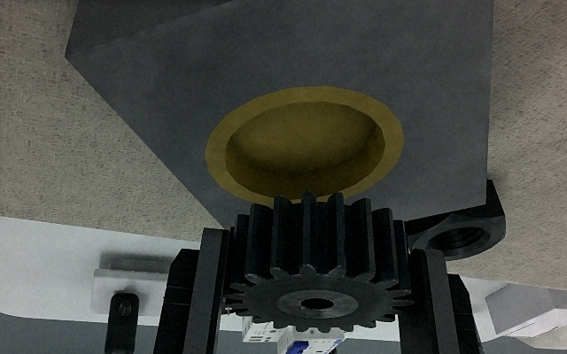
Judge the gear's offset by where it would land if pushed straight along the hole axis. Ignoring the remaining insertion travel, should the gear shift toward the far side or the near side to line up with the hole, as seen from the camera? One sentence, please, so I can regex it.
It should shift toward the near side.
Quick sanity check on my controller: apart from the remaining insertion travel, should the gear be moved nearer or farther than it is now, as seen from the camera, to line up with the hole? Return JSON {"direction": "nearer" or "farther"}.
{"direction": "nearer"}
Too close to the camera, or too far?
Too far.
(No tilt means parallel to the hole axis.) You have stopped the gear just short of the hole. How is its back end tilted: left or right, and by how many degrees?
Left, 6°
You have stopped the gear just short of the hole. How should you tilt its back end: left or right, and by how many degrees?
Right, 6°
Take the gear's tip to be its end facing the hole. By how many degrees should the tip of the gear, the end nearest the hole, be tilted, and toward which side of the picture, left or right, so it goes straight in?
6° to the left
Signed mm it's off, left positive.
-0.9 mm
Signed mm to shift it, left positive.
0.9 mm
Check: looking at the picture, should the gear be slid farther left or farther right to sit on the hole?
Farther left
